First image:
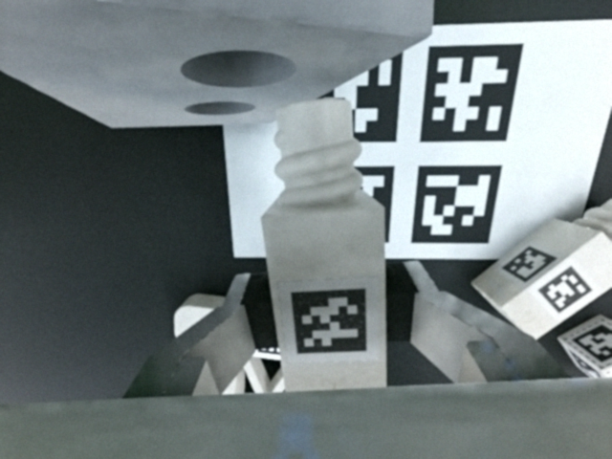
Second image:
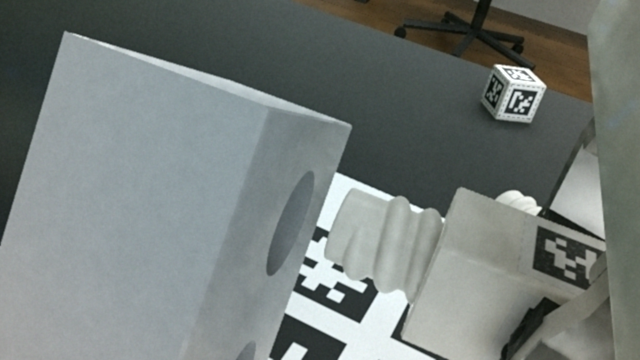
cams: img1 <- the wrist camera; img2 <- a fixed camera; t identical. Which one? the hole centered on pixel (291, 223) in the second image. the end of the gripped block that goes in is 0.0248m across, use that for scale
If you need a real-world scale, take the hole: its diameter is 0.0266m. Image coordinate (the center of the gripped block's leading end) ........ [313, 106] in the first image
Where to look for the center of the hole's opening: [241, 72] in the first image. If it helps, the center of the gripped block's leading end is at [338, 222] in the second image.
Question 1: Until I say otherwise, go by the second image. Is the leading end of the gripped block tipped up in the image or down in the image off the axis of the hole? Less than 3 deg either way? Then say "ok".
ok
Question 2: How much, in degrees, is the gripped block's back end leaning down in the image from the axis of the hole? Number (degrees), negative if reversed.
0
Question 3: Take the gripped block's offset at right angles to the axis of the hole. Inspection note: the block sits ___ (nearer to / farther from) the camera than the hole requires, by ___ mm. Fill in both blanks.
Farther from, 17 mm
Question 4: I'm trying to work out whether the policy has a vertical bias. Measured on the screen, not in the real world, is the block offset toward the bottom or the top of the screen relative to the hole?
Top
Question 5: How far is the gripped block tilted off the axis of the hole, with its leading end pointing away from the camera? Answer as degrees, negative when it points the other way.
-1
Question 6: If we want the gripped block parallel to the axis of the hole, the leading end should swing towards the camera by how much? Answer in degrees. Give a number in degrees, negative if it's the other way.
-1
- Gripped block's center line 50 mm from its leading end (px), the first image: [326, 277]
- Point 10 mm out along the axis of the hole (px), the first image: [246, 117]
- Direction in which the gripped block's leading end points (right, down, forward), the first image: [-0.09, -0.96, -0.27]
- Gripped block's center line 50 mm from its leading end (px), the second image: [524, 298]
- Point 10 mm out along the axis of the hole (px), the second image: [330, 239]
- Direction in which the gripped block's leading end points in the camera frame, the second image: [-0.91, -0.36, 0.17]
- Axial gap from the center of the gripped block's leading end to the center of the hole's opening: 8 mm
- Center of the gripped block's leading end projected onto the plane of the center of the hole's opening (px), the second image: [311, 211]
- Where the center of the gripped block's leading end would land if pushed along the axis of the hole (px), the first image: [311, 73]
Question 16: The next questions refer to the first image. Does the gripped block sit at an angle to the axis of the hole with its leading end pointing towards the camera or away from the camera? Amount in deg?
Towards, 1 deg
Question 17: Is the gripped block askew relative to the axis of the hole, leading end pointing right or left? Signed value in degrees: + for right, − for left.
-1
